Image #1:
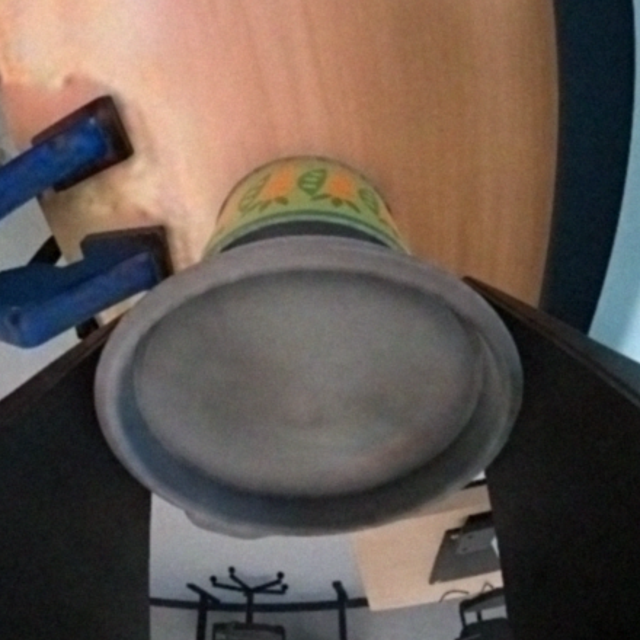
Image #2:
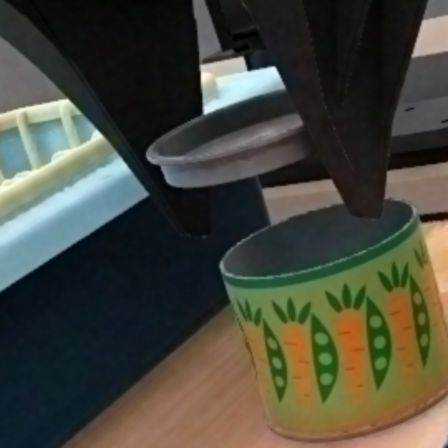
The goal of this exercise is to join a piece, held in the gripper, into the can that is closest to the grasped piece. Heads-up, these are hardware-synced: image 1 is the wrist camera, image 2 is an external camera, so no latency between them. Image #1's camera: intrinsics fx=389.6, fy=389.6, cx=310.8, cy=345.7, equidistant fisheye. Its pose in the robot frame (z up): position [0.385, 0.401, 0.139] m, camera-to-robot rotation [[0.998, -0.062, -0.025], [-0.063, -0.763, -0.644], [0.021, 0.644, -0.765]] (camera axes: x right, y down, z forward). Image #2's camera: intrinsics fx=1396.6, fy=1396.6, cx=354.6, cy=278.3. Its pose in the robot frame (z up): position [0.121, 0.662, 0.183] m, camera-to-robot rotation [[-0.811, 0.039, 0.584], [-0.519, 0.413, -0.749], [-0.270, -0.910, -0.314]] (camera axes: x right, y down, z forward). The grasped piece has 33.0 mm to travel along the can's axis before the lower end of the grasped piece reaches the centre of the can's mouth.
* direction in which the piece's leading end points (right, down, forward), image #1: [-0.03, -0.63, 0.78]
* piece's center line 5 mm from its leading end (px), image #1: (310, 427)
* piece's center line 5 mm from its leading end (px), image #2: (257, 133)
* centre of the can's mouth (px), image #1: (307, 336)
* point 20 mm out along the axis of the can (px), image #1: (308, 395)

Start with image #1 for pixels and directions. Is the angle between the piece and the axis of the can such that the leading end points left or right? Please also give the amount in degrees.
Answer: 1 deg left
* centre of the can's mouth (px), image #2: (317, 236)
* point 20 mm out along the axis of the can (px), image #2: (299, 175)

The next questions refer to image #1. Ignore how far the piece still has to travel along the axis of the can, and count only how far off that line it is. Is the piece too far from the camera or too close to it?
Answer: Too close to the camera, by 12 mm.

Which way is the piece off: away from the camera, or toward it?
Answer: toward
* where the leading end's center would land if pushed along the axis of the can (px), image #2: (294, 251)
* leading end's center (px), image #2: (262, 149)
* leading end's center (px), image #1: (309, 404)
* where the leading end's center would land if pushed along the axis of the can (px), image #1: (306, 295)

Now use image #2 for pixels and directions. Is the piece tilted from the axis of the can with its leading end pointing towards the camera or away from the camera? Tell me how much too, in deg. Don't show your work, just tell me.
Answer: 0 deg

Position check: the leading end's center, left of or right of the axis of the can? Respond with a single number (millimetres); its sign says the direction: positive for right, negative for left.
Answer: -8

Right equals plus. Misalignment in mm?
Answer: -8 mm
